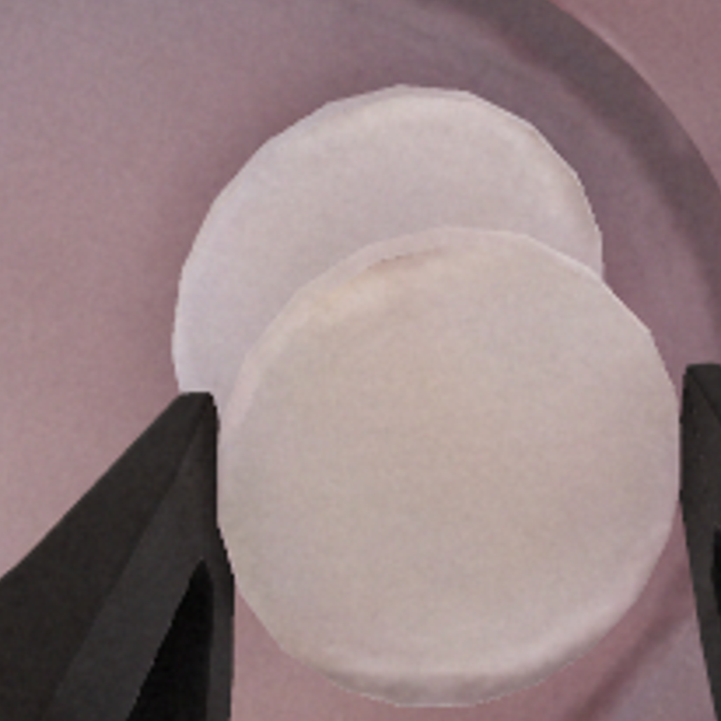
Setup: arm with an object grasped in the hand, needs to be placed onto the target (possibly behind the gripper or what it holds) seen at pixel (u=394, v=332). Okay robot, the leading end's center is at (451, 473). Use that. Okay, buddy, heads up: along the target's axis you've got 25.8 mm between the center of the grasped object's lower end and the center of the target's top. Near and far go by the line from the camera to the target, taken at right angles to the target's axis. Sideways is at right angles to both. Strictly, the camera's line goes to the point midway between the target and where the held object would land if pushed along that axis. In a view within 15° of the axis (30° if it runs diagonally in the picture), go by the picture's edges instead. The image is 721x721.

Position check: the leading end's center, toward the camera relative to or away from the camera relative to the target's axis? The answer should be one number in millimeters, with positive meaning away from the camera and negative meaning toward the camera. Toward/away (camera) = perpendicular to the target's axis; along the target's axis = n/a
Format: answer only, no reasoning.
3
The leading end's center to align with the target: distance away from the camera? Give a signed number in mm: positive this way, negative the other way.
-3
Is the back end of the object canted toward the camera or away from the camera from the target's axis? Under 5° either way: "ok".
ok
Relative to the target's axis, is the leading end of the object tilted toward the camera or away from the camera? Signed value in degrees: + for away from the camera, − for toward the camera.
1
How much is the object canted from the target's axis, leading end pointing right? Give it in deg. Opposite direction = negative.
0
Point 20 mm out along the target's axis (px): (430, 414)
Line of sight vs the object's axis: 31°
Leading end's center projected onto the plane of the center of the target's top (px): (401, 359)
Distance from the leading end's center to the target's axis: 3 mm
